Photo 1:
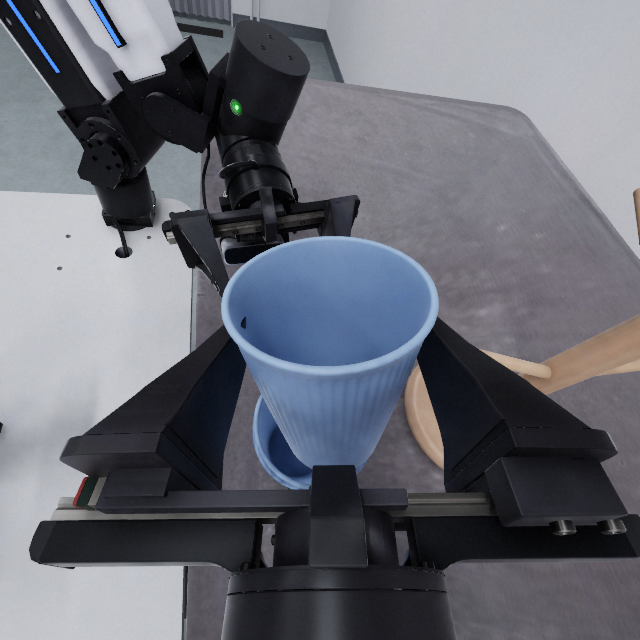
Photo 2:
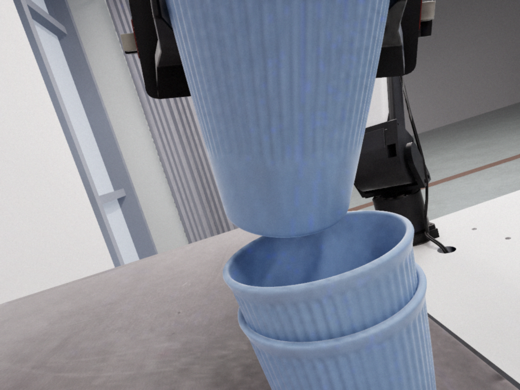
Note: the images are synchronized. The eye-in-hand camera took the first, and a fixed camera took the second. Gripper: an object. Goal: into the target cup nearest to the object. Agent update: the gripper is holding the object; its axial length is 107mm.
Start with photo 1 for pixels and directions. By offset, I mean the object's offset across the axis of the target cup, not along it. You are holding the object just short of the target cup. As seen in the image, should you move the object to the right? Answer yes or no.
No

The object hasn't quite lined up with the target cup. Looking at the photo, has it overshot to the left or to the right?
It has overshot to the right.

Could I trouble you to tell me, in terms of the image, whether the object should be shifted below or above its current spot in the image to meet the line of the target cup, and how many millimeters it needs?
Above, 8.2 mm

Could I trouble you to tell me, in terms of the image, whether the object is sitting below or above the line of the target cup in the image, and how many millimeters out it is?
Below, 8.2 mm

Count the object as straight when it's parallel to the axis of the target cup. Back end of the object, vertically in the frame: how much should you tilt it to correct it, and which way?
17°, down

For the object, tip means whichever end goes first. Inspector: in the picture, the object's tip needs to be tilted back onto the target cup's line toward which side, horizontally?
Left
